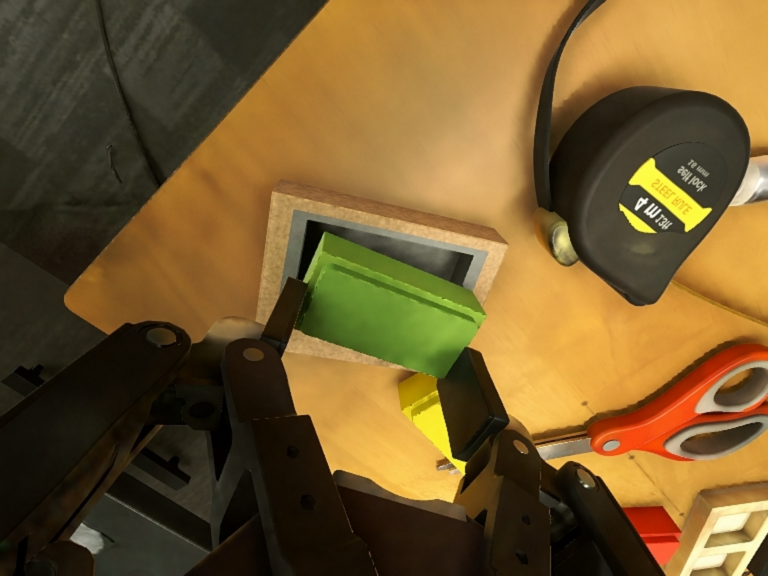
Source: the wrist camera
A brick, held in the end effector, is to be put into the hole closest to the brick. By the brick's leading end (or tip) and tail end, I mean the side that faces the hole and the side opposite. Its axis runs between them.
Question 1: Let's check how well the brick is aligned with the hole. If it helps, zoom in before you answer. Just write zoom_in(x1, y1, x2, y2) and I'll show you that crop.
zoom_in(180, 110, 560, 490)
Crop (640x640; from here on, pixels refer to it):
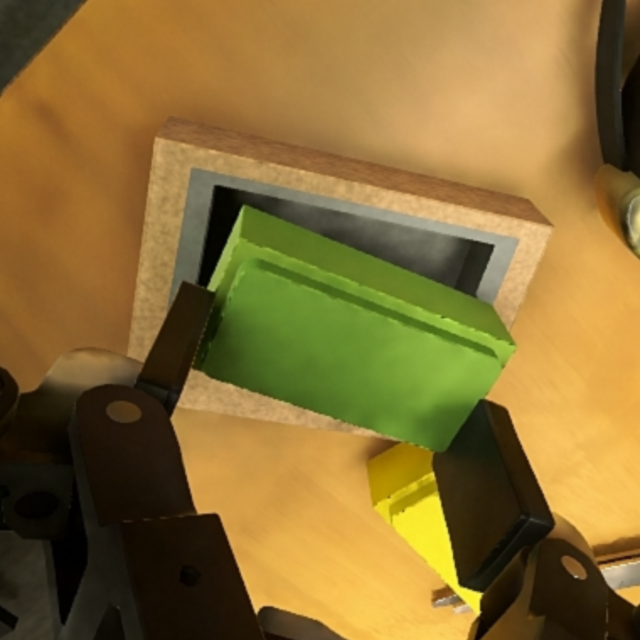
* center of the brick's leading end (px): (344, 312)
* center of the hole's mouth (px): (341, 280)
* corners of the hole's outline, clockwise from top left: (212, 183), (495, 244), (449, 362), (189, 316)
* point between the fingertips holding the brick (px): (333, 361)
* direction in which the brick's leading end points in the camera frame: [-0.08, -0.46, 0.89]
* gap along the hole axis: 2.8 mm
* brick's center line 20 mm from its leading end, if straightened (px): (352, 359)
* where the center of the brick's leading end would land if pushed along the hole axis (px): (344, 307)
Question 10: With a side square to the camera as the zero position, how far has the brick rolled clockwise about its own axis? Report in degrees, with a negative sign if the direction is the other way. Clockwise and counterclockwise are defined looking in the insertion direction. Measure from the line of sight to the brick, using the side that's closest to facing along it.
33
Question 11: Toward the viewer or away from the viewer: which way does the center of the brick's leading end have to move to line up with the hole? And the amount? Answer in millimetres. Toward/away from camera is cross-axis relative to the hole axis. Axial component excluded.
toward, 7.1 mm
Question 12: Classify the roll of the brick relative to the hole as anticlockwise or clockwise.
clockwise
